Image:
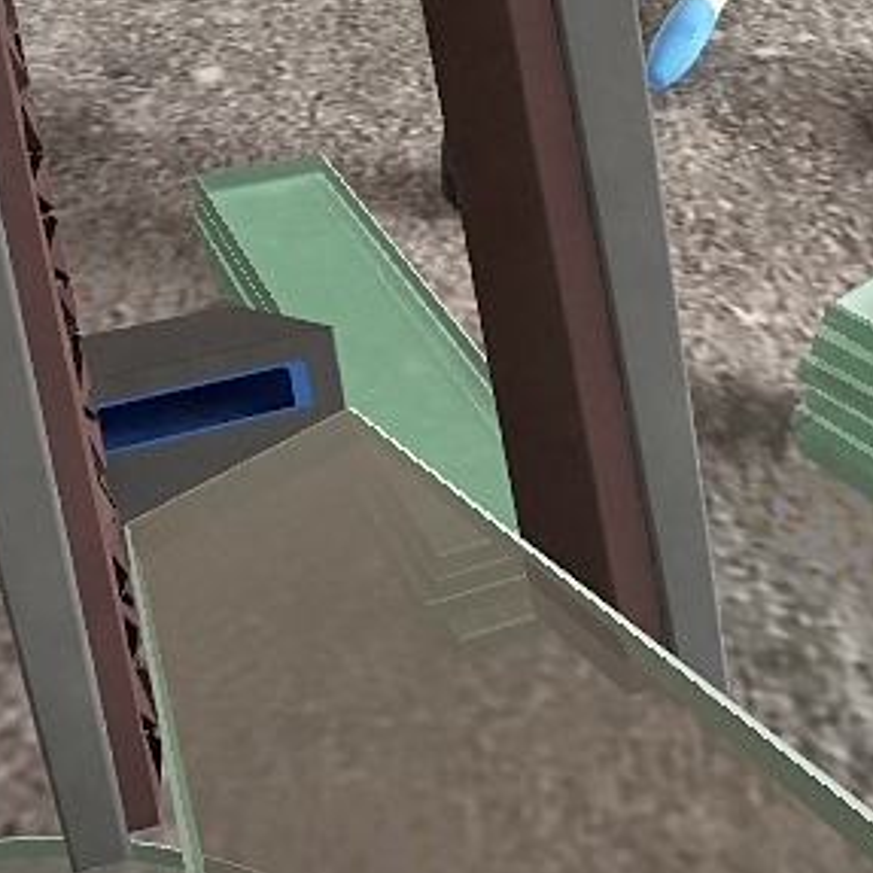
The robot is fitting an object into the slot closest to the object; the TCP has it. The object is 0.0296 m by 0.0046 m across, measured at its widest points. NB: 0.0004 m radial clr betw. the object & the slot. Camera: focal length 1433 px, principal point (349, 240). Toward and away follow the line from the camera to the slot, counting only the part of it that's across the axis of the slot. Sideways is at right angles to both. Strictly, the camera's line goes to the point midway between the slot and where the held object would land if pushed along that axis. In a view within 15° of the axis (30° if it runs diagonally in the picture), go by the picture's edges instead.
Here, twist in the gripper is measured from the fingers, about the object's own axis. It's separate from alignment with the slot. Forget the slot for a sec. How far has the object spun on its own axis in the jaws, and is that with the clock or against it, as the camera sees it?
15 degrees against the clock
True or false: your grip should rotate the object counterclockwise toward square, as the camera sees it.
False
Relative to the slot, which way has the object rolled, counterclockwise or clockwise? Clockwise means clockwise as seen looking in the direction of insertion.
Counterclockwise
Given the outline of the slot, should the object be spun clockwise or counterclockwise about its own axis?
Clockwise
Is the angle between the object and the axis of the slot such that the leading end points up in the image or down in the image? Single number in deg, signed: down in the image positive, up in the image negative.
-6
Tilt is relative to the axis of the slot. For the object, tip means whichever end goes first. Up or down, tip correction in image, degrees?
Down 6°
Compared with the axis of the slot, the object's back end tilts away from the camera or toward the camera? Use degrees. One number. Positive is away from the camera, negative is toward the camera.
-7
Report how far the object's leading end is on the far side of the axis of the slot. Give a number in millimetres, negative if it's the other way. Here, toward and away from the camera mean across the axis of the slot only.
5.0
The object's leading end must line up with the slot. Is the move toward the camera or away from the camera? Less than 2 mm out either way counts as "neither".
Toward
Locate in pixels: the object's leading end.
(247, 480)
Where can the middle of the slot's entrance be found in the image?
(181, 411)
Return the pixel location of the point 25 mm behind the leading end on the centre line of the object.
(279, 532)
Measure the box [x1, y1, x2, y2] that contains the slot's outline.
[60, 365, 295, 460]
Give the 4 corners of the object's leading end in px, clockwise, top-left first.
(122, 524), (351, 404), (368, 439), (140, 559)
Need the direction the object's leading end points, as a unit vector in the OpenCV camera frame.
[-0.20, -0.04, 0.98]
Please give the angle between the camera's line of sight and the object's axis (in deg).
14
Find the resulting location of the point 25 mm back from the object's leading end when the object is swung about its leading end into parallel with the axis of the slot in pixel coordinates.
(319, 524)
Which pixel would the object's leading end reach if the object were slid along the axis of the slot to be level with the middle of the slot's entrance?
(200, 452)
